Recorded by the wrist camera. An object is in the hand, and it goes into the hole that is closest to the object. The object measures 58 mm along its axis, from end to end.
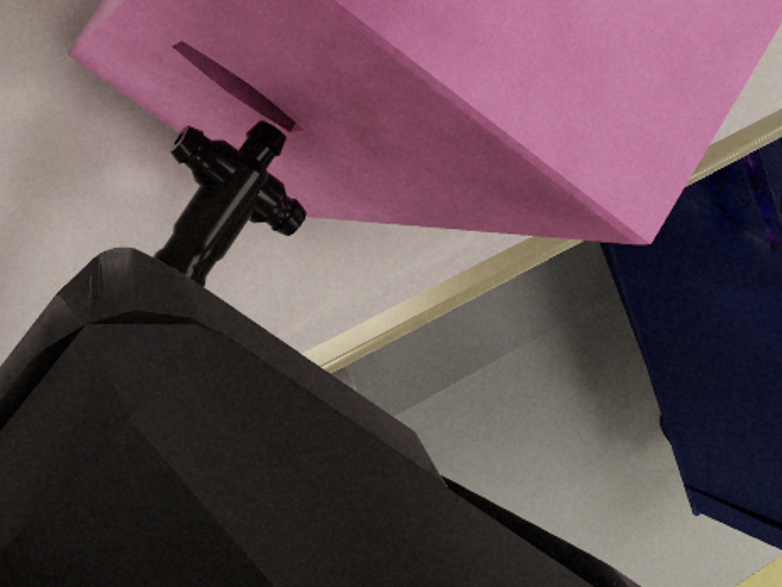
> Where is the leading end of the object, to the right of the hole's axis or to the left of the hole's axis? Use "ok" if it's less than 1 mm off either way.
Right

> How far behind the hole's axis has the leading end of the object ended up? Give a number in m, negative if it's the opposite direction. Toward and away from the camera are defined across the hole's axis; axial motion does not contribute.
-0.002

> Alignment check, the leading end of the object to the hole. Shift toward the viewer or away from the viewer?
Away

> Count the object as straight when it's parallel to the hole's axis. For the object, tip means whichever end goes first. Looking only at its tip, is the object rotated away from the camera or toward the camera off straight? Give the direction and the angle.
Toward the camera, 2°

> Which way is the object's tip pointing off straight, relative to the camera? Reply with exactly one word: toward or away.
toward
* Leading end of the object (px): (272, 129)
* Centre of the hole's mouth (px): (237, 88)
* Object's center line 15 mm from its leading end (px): (213, 218)
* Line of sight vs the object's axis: 76°
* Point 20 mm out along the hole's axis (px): (163, 204)
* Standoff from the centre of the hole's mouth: 0.003 m
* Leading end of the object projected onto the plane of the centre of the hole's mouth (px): (283, 112)
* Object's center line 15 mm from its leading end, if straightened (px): (215, 218)
